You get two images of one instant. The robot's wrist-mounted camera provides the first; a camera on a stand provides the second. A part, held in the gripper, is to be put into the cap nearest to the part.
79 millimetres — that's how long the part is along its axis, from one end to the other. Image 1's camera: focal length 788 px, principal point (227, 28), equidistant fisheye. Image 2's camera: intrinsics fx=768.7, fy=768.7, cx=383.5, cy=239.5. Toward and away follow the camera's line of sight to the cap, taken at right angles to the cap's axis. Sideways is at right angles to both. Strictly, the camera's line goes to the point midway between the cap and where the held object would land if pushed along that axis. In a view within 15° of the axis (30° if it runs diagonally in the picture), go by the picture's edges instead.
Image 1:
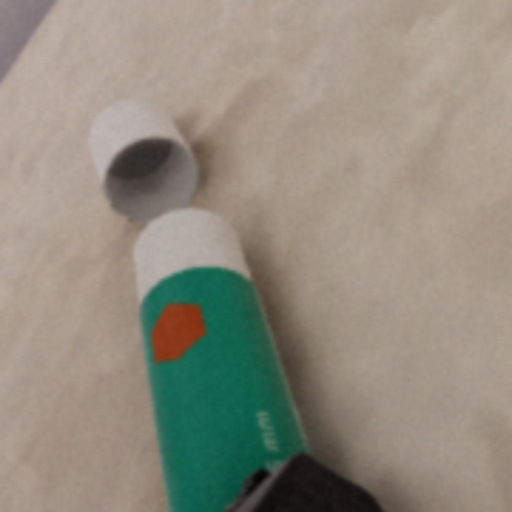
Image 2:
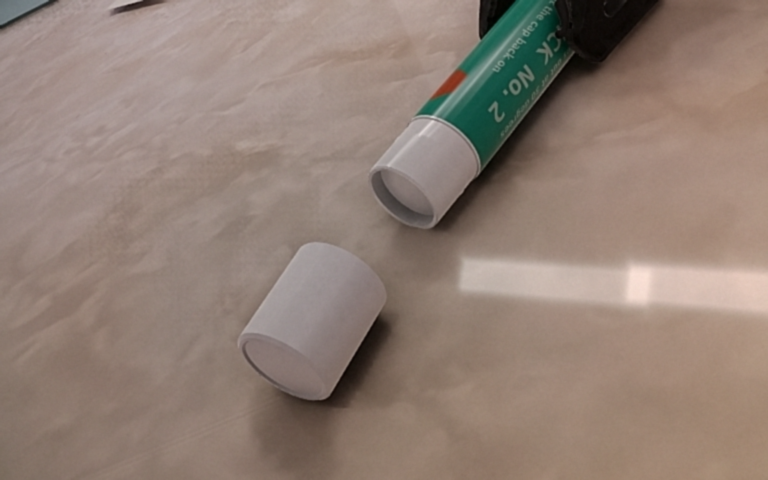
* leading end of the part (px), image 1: (186, 248)
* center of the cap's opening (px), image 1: (152, 181)
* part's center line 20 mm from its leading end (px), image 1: (204, 330)
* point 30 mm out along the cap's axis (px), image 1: (191, 259)
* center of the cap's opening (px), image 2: (341, 277)
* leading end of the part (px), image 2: (401, 199)
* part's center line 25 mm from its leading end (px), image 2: (464, 123)
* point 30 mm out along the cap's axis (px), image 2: (407, 174)
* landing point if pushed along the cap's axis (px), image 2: (348, 283)
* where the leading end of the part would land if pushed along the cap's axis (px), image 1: (155, 188)
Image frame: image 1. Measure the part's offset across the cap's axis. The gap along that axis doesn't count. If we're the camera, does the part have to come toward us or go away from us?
toward us
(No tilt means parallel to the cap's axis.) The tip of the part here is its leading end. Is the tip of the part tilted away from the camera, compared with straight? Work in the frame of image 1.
No
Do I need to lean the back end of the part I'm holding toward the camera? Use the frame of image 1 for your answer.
Yes.
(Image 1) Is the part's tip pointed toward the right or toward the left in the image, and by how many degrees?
Toward the right, 9°
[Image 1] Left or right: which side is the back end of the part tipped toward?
Left
